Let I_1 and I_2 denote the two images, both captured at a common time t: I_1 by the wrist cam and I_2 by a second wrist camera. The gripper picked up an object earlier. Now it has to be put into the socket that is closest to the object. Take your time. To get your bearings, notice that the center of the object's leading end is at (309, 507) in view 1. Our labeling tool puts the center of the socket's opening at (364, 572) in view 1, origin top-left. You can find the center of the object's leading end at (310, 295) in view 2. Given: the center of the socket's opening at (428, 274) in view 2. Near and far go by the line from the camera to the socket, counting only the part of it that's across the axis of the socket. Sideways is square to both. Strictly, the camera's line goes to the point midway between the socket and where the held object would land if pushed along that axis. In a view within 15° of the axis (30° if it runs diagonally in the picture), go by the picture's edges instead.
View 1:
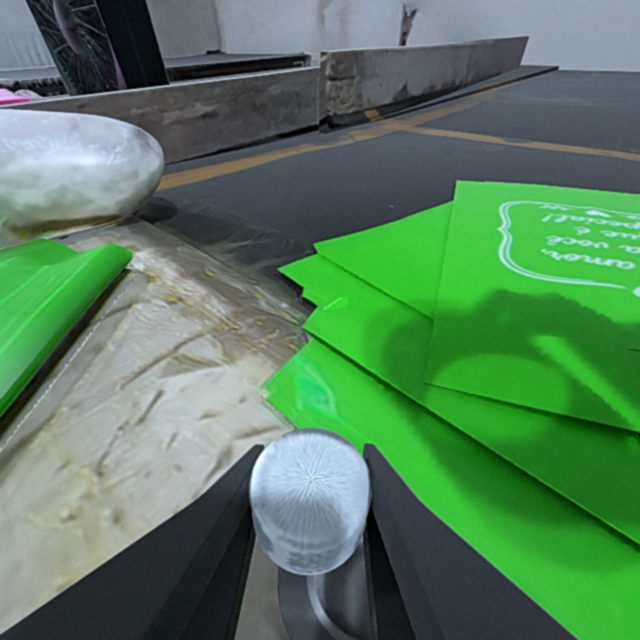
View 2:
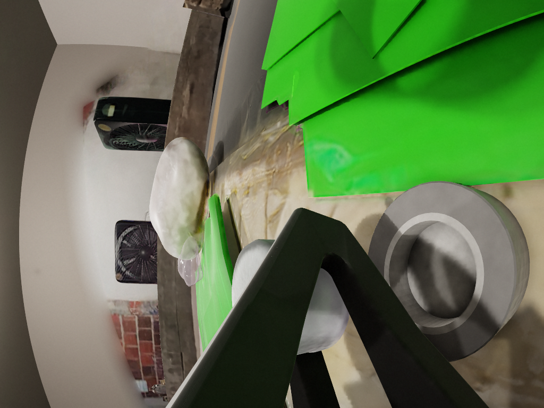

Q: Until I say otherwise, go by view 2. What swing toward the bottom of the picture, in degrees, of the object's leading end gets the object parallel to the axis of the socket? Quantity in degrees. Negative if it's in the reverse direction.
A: -1
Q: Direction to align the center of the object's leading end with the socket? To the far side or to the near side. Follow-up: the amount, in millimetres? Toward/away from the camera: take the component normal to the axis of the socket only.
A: 17.8 mm to the near side
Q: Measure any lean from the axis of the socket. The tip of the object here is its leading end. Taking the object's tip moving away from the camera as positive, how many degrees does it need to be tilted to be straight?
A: -4°
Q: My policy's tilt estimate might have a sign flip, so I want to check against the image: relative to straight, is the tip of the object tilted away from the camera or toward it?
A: The tip is tilted away from the camera.
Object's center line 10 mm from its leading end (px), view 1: (310, 492)
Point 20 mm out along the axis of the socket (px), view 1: (367, 551)
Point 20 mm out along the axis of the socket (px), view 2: (386, 284)
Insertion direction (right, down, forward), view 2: [0.91, 0.06, 0.40]
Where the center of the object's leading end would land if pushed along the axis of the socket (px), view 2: (386, 282)
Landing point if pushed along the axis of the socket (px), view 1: (314, 546)
